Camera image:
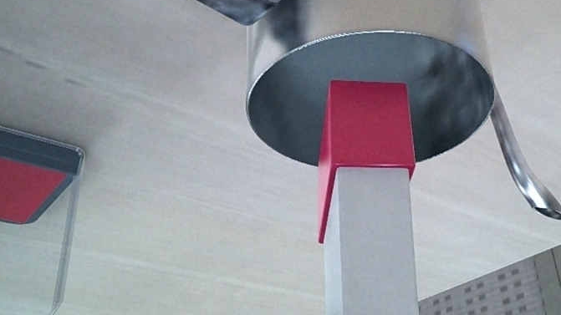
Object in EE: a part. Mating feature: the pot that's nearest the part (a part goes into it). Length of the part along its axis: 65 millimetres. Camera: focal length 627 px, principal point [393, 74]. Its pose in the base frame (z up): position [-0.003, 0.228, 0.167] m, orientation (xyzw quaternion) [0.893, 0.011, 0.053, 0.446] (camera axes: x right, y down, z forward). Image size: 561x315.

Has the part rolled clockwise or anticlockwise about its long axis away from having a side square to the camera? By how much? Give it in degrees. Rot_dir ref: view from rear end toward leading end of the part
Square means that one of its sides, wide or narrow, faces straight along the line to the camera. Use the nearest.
Clockwise, 8°
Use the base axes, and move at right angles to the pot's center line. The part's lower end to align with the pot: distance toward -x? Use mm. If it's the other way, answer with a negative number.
-3.8
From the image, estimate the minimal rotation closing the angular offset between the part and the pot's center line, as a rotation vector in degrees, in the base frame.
[2, 1, 0]
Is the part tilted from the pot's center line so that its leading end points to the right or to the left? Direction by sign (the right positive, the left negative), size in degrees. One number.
1
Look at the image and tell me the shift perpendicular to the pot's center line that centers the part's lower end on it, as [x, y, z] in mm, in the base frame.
[3.8, -0.4, 0.0]
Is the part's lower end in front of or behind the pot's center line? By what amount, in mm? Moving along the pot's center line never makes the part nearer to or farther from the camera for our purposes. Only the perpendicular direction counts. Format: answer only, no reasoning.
In front, 0.7 mm
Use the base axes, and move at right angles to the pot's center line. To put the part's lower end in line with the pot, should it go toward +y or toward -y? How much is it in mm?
-y, 0.4 mm
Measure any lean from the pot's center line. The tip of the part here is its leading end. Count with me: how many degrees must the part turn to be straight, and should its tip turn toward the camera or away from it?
2 degrees, toward the camera.
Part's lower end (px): [358, 128]
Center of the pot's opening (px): [372, 111]
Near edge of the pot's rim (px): [368, 32]
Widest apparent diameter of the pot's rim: 245 px
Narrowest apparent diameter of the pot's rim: 136 px
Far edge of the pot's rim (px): [375, 168]
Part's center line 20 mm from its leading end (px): [362, 200]
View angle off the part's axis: 56°
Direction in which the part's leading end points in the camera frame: [-0.07, -0.77, 0.63]
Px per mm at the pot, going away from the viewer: 2.2
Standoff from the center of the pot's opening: 5.4 mm
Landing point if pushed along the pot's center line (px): [357, 110]
